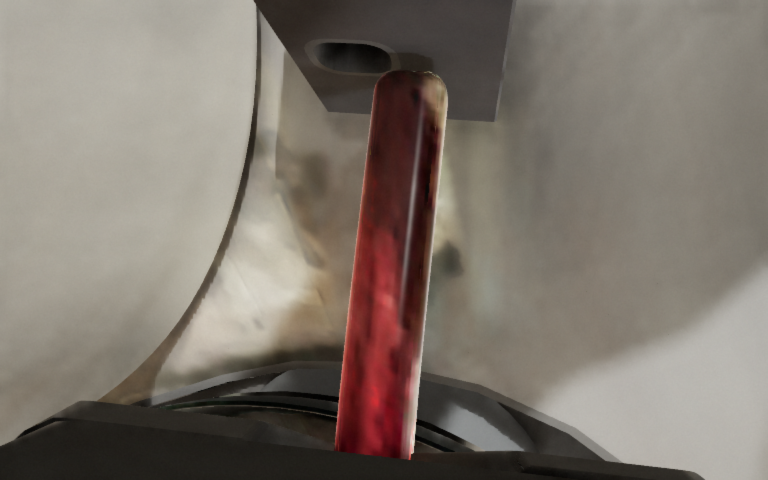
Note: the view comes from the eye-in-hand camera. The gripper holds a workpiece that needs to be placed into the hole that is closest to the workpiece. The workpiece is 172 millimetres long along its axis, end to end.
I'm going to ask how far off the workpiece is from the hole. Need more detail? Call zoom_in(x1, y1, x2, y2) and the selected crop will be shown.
zoom_in(270, 0, 660, 390)
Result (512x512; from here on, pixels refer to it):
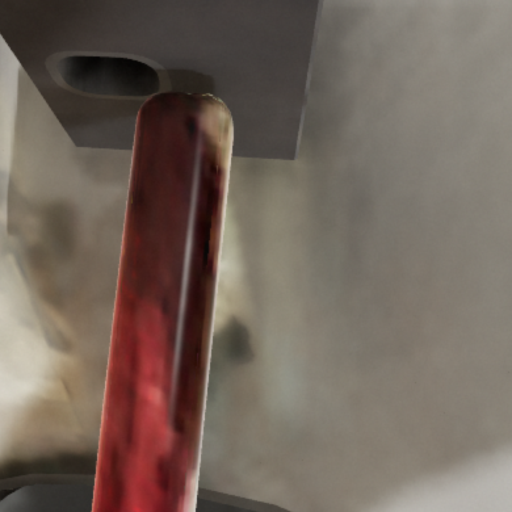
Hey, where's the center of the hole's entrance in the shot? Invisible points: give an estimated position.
(109, 77)
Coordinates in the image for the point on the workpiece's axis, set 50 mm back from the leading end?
(156, 410)
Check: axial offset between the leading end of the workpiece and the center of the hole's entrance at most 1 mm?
No
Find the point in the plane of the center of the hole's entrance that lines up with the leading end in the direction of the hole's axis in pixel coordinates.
(189, 81)
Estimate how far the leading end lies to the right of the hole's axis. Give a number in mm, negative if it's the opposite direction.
13.0
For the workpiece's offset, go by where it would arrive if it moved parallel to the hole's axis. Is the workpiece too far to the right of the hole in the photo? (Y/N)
Y
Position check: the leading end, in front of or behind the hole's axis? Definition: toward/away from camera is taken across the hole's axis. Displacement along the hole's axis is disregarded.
In front
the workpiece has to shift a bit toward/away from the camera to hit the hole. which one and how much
away, 2.2 mm
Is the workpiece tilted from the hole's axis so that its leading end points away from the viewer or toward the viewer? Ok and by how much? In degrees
Toward, 1°
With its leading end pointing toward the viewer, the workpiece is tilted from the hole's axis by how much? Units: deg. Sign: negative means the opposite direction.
1
